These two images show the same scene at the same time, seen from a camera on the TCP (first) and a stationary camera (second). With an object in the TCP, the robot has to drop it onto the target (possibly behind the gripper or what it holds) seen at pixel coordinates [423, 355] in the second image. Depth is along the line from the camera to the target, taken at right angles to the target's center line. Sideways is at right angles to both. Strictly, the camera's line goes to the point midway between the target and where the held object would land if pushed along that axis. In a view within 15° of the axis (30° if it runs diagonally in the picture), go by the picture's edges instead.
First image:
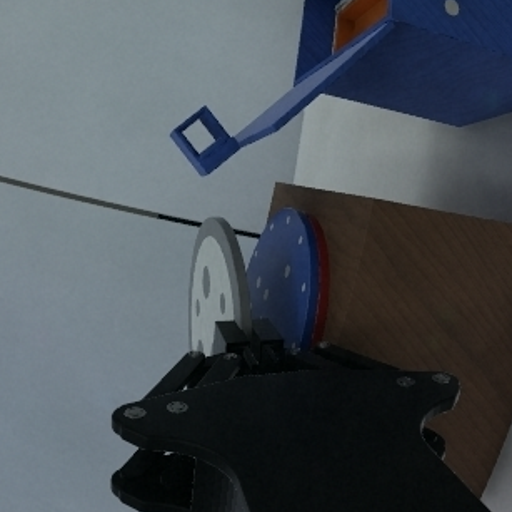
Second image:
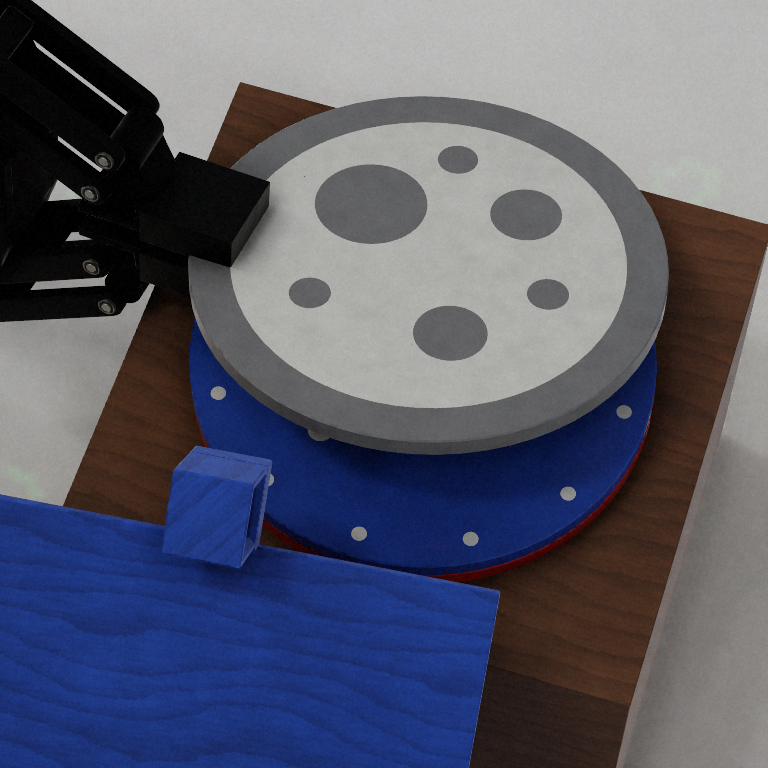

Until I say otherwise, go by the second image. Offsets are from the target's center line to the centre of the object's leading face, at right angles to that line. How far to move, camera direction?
8.0 mm toward the camera.
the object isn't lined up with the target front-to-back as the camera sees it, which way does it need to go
forward, toward the camera
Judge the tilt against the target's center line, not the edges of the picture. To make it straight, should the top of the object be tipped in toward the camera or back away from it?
It should be tipped 13 degrees in toward the camera.
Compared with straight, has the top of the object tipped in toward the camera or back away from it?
It has tipped 13 degrees back away from the camera.
